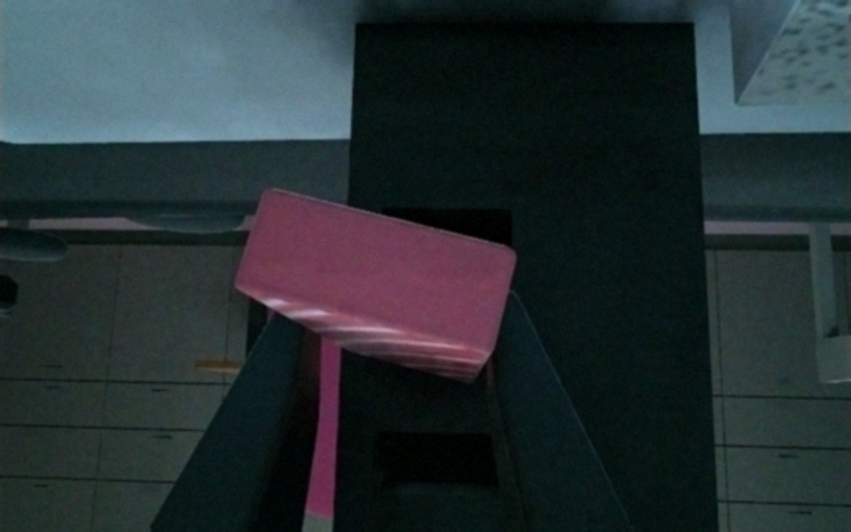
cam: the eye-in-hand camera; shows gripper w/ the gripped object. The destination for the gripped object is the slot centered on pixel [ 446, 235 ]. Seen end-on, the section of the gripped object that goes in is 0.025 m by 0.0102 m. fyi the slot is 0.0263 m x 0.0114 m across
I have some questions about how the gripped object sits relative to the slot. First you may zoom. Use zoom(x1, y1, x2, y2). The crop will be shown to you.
zoom(240, 32, 740, 532)
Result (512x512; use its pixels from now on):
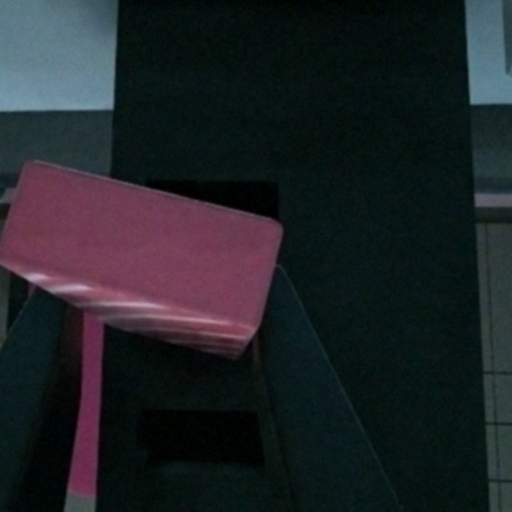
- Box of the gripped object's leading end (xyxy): [109, 274, 252, 360]

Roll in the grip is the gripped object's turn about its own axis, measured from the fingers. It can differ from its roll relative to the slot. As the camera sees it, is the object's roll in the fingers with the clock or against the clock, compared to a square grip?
with the clock

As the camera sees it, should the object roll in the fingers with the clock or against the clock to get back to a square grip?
against the clock

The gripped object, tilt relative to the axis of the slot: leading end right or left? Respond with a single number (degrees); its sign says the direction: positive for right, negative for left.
0

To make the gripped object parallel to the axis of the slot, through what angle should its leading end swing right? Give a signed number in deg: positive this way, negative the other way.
0
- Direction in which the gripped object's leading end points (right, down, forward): [0.04, 0.19, 0.98]

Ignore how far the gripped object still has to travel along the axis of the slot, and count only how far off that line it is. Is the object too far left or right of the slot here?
left

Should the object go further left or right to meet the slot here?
right
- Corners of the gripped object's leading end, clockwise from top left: (124, 274), (252, 307), (239, 360), (109, 326)
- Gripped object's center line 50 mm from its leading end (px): (159, 279)
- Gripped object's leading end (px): (181, 317)

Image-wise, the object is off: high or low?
Low
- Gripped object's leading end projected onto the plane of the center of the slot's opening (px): (181, 318)
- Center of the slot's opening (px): (211, 208)

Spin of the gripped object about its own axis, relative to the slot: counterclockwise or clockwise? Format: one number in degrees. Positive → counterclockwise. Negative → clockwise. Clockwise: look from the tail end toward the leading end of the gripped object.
-13

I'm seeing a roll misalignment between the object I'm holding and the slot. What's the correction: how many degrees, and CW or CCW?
13° CCW
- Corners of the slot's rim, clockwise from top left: (145, 179), (278, 181), (278, 238), (143, 236)
